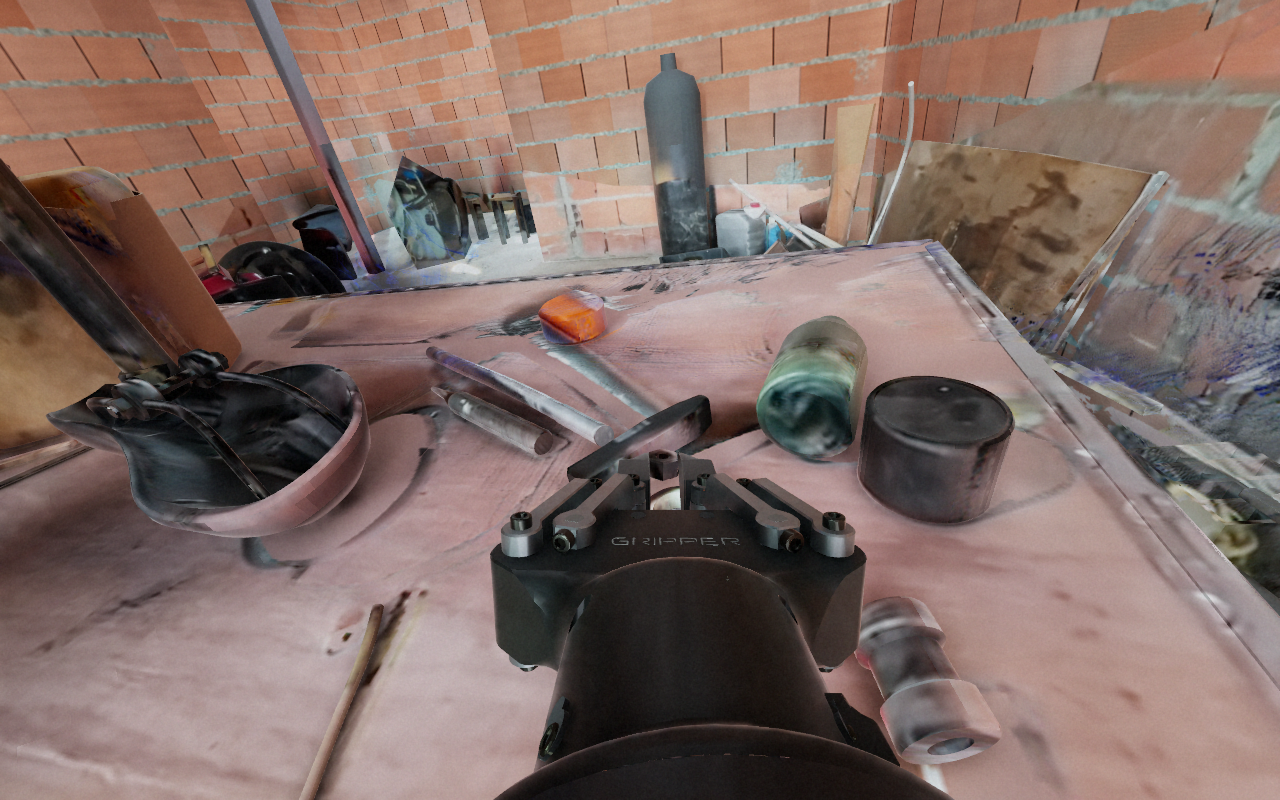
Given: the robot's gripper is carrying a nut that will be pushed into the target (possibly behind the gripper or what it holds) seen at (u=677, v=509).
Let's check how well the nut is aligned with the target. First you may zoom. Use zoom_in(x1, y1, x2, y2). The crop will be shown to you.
zoom_in(610, 430, 740, 560)
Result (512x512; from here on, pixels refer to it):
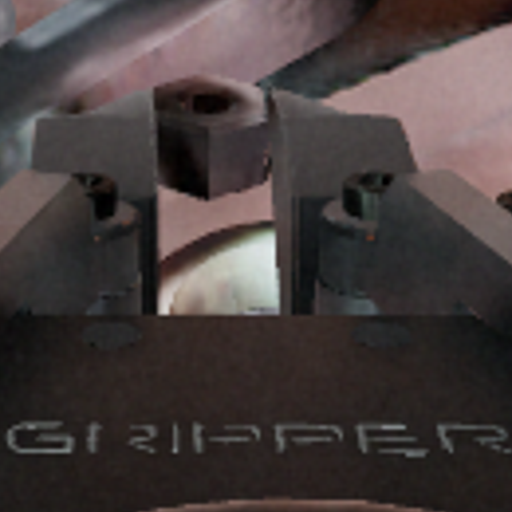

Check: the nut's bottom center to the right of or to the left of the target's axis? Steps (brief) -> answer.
Bottom at (206, 172), target at (266, 313)
Gap along the axis ≈ 28.9 mm
Pushed straight in, it lands at (231, 338)
Its miss has a component of 38.2 px left
Scale that way ≈ 7.63 px/mm
Offset = 38.2 / 7.63 = 5.0 mm
Final answer: left

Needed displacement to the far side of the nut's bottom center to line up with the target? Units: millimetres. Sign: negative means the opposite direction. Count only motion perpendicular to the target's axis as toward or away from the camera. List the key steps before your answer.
Bottom at (206, 172), target at (266, 313)
Gap along the axis ≈ 28.9 mm
Pushed straight in, it lands at (231, 338)
Its miss has a component of 20.9 px to the near side
Scale that way ≈ 5.62 px/mm
Offset = 20.9 / 5.62 = 3.7 mm
Final answer: 3.7

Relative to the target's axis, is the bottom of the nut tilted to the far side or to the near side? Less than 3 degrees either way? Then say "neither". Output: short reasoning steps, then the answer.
If it were straight, the nut would be seen about 49° from end-on
It's seen about 60° from end-on
Its back end leans 60 - 49 = 11° to the far side, so its bottom points to the near side
Final answer: near side
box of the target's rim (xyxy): [171, 245, 362, 386]
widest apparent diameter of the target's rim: 192 px
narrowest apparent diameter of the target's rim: 140 px
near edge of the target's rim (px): (277, 385)
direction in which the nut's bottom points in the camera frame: [0.01, 0.93, 0.36]
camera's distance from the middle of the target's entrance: 25.8 cm
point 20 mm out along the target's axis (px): (251, 200)
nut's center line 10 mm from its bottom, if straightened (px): (197, 109)
